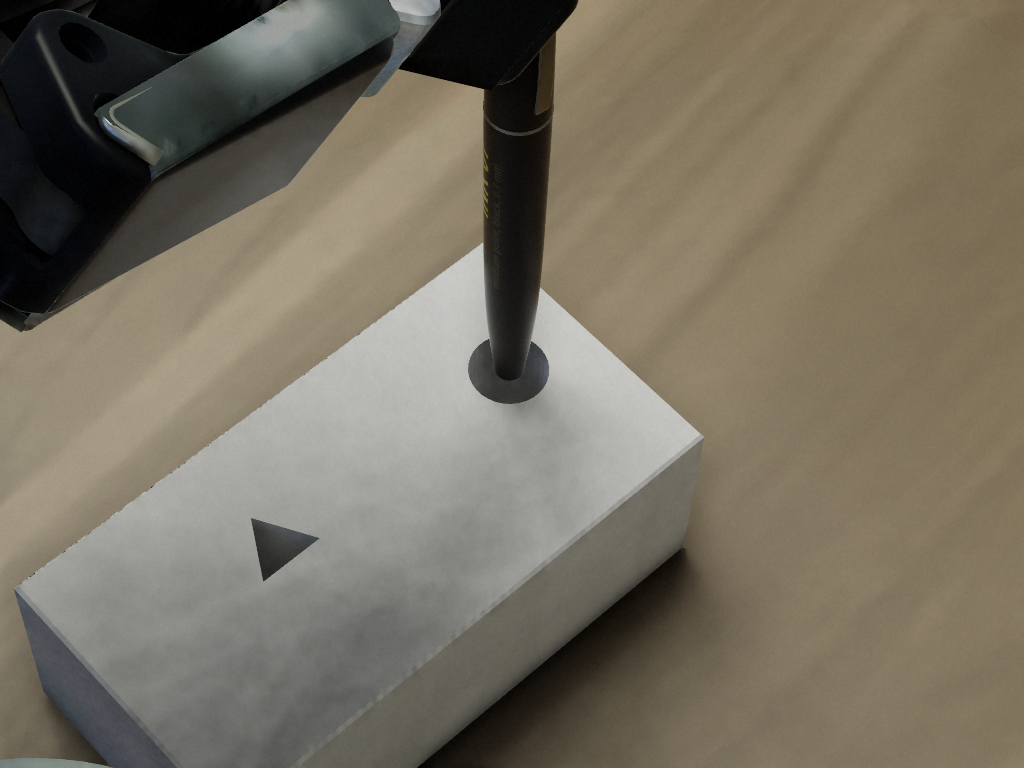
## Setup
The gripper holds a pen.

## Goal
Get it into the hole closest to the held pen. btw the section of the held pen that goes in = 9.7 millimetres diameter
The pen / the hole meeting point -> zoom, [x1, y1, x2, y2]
[420, 200, 630, 410]
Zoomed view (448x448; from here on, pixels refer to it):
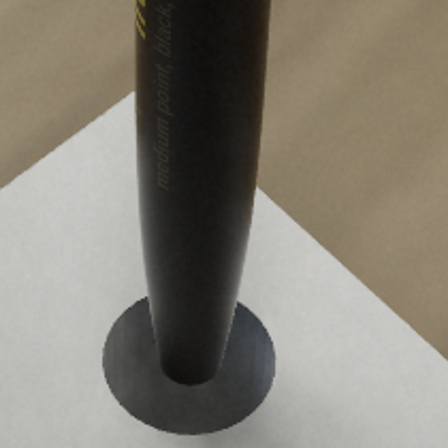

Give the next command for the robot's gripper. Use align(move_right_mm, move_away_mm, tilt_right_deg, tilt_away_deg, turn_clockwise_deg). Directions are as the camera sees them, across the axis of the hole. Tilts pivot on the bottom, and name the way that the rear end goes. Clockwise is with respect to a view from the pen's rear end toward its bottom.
align(-0.1, 0.0, 1, -1, 0)

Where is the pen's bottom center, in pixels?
(190, 359)

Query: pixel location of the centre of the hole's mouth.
(189, 360)

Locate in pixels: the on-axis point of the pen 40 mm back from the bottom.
(200, 77)

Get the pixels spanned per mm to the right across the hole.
12.0

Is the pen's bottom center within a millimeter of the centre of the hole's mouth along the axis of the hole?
Yes

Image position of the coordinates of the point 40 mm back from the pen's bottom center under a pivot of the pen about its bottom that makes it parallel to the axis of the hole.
(207, 83)

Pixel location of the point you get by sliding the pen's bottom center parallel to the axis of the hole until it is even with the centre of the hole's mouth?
(190, 361)

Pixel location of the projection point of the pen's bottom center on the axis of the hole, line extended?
(189, 358)
